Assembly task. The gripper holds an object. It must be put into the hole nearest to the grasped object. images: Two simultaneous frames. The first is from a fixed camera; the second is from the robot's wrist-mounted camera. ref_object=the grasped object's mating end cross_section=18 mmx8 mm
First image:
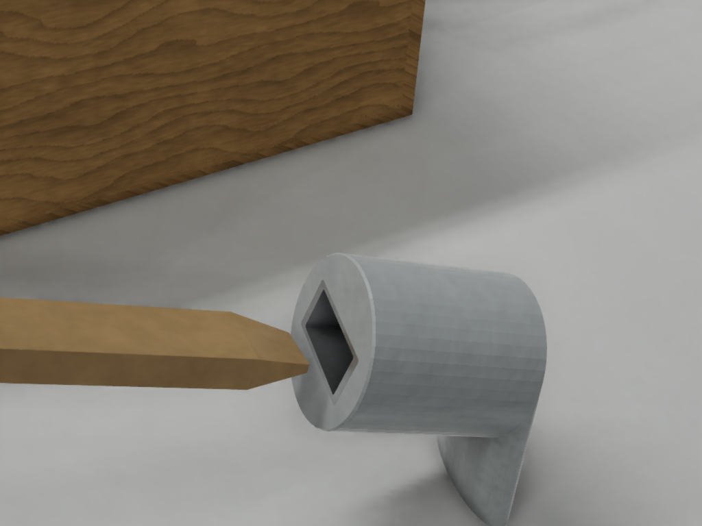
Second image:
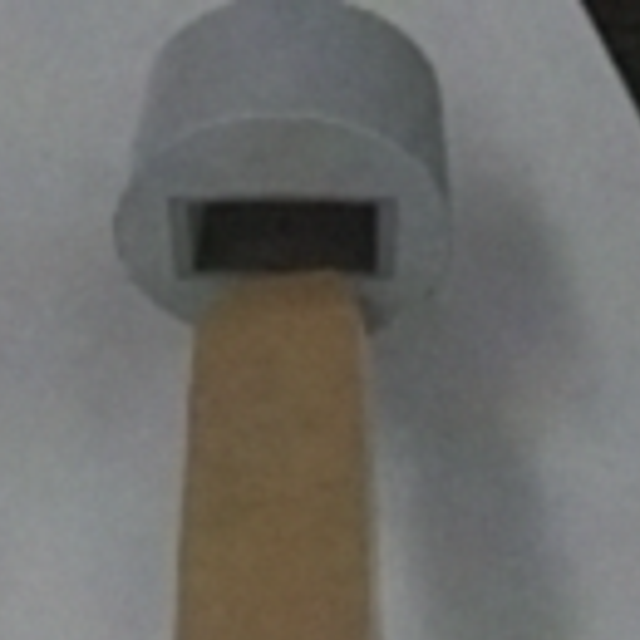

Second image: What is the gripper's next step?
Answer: Twist the object 11° clockwise, as seen from its back end. Move the object 0.39 cm to the near side. Then push it straight in.

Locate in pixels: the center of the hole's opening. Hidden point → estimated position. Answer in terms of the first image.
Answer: (328,341)

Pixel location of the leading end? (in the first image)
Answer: (298,352)

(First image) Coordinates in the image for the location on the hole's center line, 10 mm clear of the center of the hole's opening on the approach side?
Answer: (286,338)

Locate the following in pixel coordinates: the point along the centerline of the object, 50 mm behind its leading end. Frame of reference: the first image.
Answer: (68,342)

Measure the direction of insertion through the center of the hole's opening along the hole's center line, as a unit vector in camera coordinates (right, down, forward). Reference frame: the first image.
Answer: [0.87, 0.10, 0.48]

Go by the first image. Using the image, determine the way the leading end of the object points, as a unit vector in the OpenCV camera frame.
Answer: [0.87, 0.08, 0.49]

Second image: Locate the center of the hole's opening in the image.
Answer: (283,237)

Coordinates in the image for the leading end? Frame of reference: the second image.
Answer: (283,282)

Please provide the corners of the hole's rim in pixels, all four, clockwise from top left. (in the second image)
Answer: (185,203), (378,203), (377,273), (192,272)

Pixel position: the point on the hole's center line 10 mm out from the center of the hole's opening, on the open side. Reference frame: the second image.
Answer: (280,274)

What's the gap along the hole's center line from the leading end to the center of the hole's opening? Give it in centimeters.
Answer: 0.56 cm

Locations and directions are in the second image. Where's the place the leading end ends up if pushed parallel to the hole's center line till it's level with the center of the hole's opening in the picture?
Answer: (284,261)

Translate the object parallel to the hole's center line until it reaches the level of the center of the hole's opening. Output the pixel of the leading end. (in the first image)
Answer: (321,354)
